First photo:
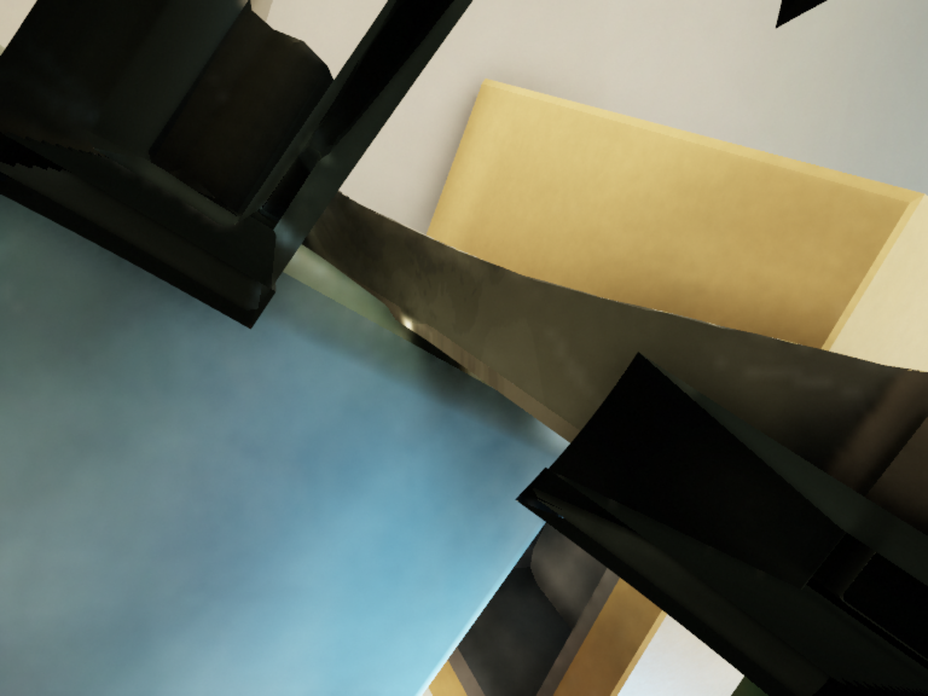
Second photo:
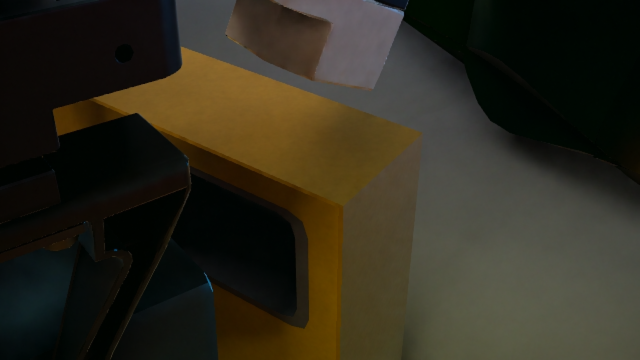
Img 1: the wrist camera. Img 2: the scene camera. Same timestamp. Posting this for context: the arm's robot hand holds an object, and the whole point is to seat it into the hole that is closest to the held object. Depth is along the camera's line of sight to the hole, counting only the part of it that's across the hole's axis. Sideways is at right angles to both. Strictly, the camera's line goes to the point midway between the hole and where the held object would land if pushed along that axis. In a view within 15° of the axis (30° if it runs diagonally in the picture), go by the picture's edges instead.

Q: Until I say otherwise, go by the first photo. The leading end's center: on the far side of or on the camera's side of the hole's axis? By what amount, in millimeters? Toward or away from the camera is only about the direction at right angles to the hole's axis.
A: 0.8 mm to the far side
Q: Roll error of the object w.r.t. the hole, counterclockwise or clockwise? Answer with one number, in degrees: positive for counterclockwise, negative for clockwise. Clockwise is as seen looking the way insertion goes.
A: 3
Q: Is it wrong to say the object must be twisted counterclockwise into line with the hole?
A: Yes
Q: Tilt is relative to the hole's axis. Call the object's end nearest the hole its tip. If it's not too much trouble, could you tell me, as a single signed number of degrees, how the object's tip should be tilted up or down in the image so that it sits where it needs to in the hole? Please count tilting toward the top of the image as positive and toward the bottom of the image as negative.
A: +11°
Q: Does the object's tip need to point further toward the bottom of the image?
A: No
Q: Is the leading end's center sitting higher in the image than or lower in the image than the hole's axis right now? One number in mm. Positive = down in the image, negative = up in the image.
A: 1.8
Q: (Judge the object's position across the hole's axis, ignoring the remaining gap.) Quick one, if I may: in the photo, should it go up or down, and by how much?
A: Up, 1.8 mm
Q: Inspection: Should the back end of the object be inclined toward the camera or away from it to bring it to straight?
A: The back end should be inclined 15° away from the camera.
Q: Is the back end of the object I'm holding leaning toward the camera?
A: Yes.
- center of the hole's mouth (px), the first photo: [521, 521]
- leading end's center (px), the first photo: [427, 537]
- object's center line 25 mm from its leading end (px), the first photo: [288, 504]
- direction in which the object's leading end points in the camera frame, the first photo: [0.62, 0.37, 0.69]
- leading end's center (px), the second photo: [167, 270]
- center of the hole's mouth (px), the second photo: [210, 231]
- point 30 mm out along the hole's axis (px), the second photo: [125, 298]
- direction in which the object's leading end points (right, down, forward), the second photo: [0.80, -0.31, 0.52]
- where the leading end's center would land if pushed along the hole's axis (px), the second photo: [215, 232]
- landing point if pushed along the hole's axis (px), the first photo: [519, 532]
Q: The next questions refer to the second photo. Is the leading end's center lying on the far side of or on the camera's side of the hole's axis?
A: camera's side
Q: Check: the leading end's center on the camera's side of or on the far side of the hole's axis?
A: camera's side
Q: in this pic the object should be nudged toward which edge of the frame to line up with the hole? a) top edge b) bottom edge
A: a
